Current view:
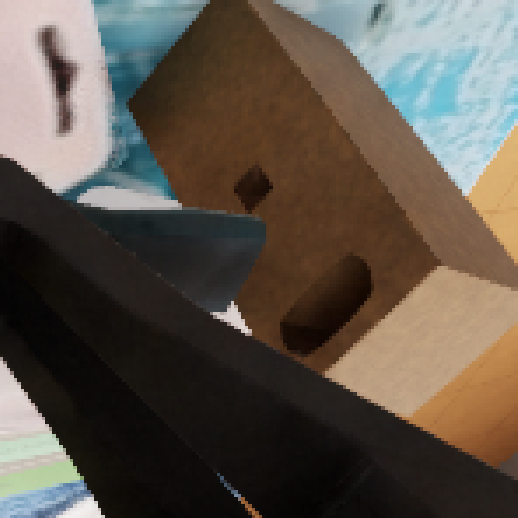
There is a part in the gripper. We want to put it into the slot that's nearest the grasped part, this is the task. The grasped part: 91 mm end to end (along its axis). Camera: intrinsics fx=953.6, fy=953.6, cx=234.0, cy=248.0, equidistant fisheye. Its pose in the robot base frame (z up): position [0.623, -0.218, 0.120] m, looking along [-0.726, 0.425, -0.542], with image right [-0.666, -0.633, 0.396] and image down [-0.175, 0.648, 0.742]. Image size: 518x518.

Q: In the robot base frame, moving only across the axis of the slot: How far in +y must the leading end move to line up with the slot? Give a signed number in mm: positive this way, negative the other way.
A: 4.0
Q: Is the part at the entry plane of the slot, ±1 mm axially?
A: No
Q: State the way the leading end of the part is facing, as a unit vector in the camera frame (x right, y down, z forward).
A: [0.87, 0.15, 0.47]
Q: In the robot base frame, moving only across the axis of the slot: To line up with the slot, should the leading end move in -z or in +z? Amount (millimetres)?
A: +z, 0.3 mm
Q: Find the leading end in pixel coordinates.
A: x=242, y=266
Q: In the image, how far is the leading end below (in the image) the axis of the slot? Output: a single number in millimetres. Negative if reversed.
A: -3.2
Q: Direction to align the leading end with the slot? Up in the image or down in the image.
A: Down
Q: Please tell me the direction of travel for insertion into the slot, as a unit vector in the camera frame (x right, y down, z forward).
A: [0.67, 0.17, 0.73]
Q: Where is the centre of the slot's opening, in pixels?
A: x=326, y=306
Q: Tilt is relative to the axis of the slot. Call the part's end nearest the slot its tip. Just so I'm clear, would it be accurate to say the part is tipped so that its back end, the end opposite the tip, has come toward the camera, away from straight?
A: No
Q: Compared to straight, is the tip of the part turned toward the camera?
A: Yes
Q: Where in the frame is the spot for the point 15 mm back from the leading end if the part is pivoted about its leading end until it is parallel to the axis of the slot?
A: x=167, y=247
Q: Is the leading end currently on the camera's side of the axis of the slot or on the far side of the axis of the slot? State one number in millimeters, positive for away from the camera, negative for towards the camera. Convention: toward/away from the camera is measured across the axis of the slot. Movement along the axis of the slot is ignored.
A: -2.4
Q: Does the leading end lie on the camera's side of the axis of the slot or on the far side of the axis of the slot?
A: Camera's side
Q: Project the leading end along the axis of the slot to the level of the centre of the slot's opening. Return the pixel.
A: x=341, y=290
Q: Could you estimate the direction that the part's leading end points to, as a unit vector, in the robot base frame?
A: [-0.94, -0.26, 0.20]
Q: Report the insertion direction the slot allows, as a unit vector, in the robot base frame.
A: [-1.00, 0.00, 0.00]
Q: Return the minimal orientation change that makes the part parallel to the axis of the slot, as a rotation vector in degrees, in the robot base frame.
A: [0, -12, -15]
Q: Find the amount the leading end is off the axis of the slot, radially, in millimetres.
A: 4.0 mm
